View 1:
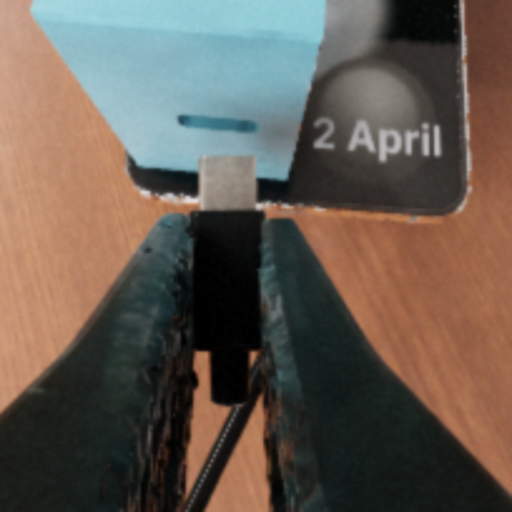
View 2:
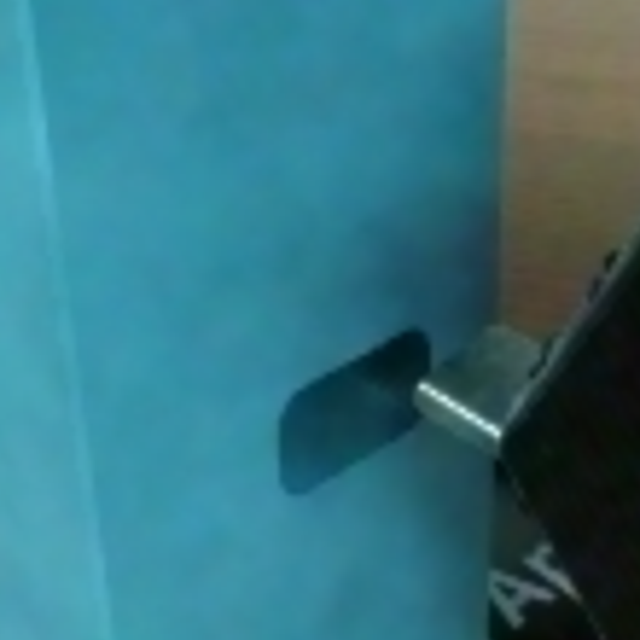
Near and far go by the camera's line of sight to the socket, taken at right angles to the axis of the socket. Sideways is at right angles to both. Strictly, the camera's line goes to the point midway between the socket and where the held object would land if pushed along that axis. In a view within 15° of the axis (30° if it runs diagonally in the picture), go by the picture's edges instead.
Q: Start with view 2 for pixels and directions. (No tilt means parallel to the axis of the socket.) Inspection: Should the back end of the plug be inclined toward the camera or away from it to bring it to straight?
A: The back end should be inclined 9° toward the camera.
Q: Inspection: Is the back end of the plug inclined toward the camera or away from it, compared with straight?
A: The back end is inclined 9° away from the camera.
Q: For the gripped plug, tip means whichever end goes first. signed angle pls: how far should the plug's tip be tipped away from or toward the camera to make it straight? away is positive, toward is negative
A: +9°
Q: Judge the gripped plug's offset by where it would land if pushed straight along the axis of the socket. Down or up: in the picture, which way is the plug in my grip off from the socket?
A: up
